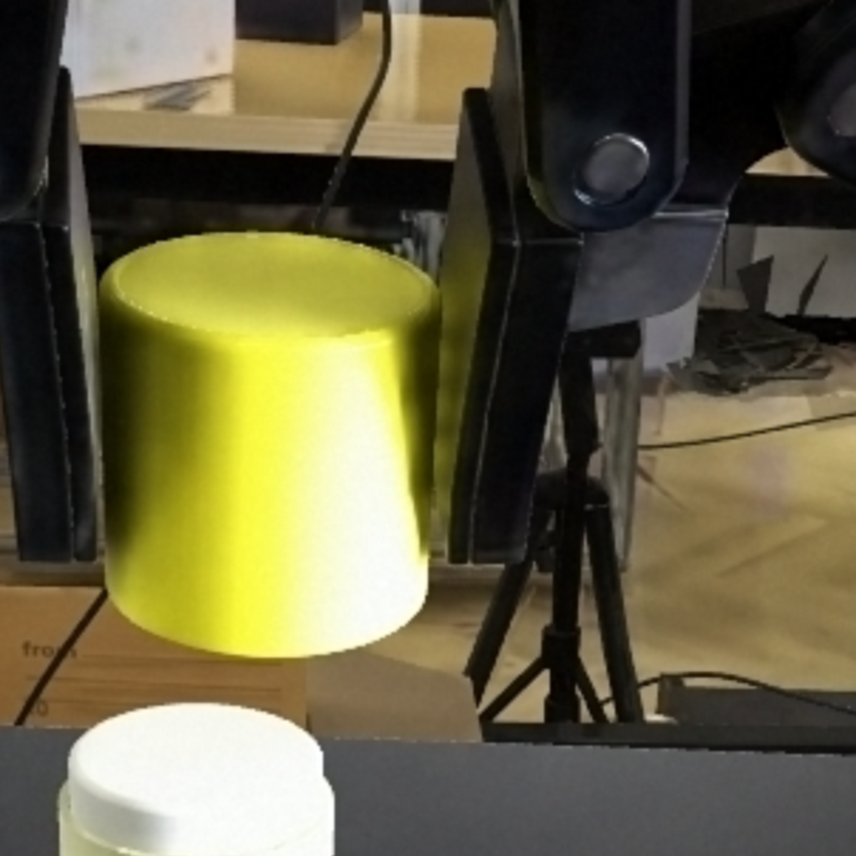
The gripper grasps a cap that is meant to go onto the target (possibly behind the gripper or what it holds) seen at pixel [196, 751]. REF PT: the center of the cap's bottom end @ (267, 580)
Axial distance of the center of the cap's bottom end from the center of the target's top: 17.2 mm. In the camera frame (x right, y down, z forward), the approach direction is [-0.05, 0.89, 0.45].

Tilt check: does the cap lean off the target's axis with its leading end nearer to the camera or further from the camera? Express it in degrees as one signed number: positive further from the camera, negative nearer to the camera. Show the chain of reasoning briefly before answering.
Leading end at (267, 580)
20 mm back along its center line: (270, 380)
If it were straight, that would be at (269, 372)
The difference has a component of 6.5 px nearer to the camera
At about 2.87 px/mm, that's 6.5 / 2.87 = 2.3 mm
Its top leans asin(2.3 / 20) = 7° that way, so its leading end points further from the camera
So: 7
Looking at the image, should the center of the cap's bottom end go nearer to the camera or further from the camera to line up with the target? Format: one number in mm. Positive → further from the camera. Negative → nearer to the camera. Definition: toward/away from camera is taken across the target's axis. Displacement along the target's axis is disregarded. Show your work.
Leading end at (267, 580), target at (196, 751)
Gap along the axis ≈ 17.2 mm
Pushed straight on, it lands at (265, 744)
Its miss has a component of 7.2 px further from the camera
Scale that way ≈ 4.32 px/mm
Offset = 7.2 / 4.32 = 1.7 mm
So: -1.7
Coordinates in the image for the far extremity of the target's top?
(198, 700)
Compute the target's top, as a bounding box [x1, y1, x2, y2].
[67, 700, 324, 809]
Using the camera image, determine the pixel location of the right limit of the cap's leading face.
(425, 583)
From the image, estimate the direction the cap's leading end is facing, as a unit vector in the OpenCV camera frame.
[-0.07, 0.83, 0.55]
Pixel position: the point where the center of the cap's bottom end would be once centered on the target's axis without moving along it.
(195, 586)
